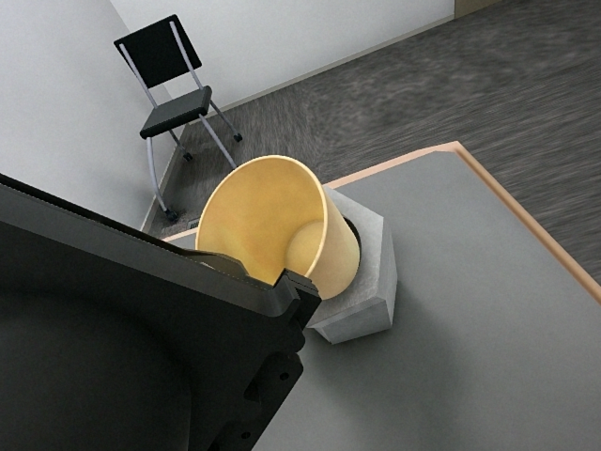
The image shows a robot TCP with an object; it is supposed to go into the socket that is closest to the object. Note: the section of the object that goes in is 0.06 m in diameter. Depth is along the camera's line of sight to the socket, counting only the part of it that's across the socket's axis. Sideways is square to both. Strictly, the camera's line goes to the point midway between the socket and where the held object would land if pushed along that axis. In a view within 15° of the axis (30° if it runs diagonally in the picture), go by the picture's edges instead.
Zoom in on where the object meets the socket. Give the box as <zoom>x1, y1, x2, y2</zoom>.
<zoom>220, 170, 430, 380</zoom>
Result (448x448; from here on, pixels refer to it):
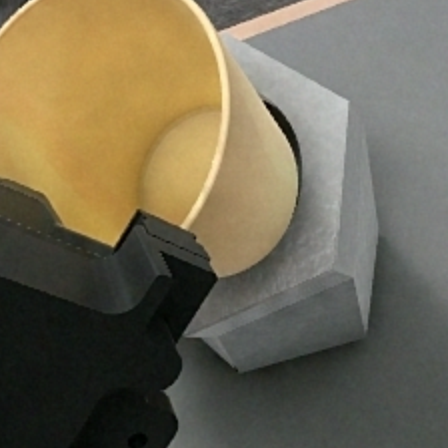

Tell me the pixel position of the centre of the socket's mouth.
[206, 174]

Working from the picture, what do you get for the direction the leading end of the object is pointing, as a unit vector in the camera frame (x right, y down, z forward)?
[0.47, 0.28, 0.84]

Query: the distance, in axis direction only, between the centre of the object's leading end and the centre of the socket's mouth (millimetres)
1.6

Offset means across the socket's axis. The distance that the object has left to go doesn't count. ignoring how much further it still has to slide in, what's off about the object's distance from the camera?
it's too close

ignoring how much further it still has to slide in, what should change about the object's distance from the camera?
make it farther

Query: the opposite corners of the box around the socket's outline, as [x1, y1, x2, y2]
[122, 82, 301, 274]

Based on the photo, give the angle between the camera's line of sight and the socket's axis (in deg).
27

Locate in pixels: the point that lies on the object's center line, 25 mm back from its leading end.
[178, 171]

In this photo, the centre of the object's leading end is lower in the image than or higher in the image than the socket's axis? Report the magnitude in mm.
2.5 mm lower

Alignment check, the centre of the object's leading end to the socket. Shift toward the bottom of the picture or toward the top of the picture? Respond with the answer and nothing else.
Up

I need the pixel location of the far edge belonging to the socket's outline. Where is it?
[135, 137]

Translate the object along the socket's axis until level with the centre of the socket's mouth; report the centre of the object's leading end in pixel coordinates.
[216, 188]
